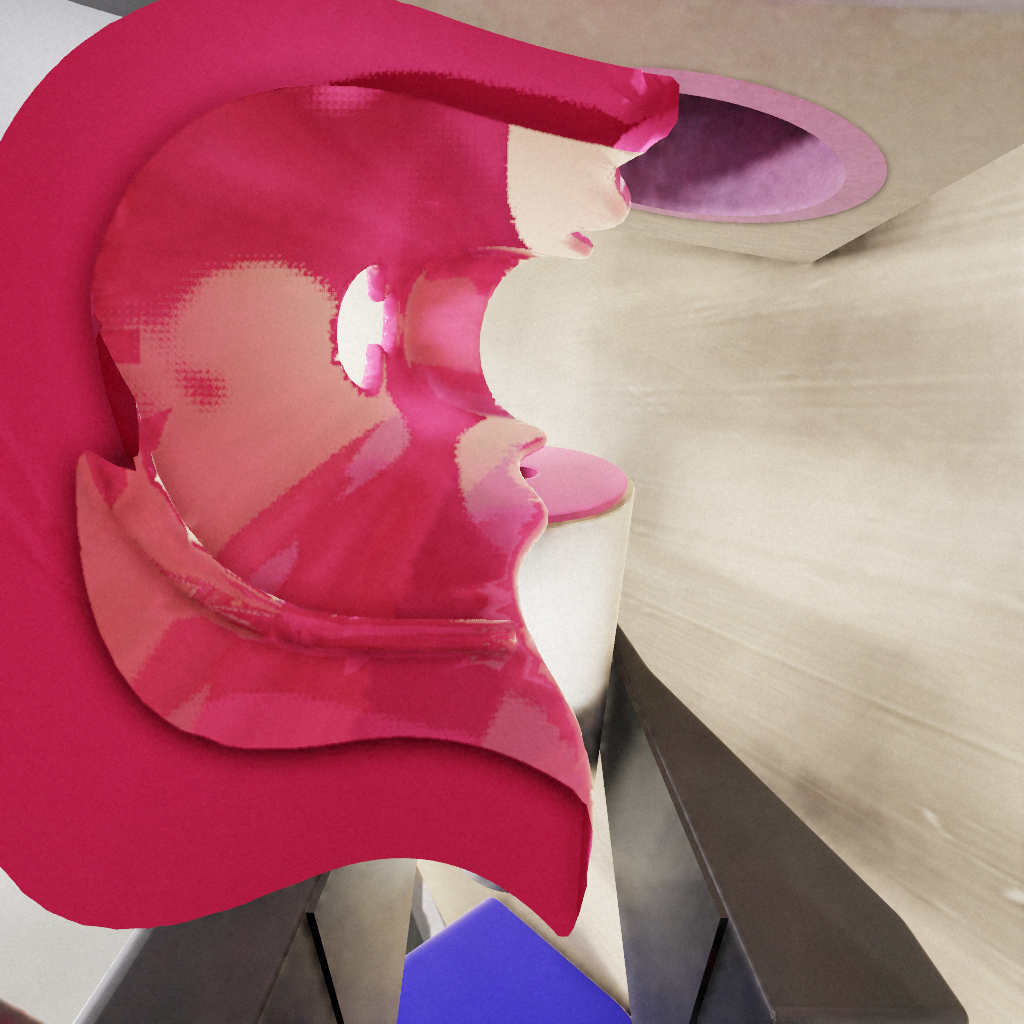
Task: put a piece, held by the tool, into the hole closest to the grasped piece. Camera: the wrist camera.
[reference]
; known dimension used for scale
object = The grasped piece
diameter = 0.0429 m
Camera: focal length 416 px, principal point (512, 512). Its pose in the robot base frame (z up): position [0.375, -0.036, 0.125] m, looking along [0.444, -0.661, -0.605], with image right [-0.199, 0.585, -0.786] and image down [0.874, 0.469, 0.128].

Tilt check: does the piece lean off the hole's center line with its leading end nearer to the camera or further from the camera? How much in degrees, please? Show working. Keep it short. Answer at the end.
If it were straight, the piece would be seen about 111° from end-on
It's seen about 109° from end-on
Its back end leans 111 - 109 = 2° nearer to the camera, so its leading end points further from the camera
Final answer: further, 2°

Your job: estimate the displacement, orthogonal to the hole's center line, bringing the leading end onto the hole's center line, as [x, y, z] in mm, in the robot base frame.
[0.0, 3.5, -13.1]

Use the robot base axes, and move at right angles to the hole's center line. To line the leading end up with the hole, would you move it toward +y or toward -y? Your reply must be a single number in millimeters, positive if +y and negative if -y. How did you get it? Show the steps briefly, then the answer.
Move to the right ≈ 11.6 mm, along [0.00, 0.73, -0.69]
Move further from the camera ≈ 7.1 mm, along [0.00, -0.69, -0.73]
y: 11.6 × 0.73 + 7.1 × -0.69 = 3.6 mm
Final answer: 3.6

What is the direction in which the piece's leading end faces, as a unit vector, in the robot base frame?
[-0.98, -0.15, 0.13]

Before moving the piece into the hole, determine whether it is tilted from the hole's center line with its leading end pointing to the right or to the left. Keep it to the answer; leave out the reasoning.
left

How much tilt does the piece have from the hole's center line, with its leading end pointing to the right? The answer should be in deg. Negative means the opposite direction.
-11

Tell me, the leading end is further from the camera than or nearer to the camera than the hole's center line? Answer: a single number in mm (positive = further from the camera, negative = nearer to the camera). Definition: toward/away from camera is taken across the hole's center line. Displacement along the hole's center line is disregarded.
-7.1

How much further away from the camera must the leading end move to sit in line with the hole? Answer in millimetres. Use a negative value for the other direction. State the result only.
7.1
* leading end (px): (518, 471)
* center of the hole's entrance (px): (669, 169)
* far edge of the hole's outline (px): (649, 206)
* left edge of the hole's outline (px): (521, 140)
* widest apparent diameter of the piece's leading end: 233 px
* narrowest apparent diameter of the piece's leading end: 77 px
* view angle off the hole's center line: 75°
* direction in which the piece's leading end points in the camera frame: [0.01, -0.91, -0.41]
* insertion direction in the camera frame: [0.20, -0.87, -0.44]
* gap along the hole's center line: 49.9 mm
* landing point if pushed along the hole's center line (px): (594, 136)
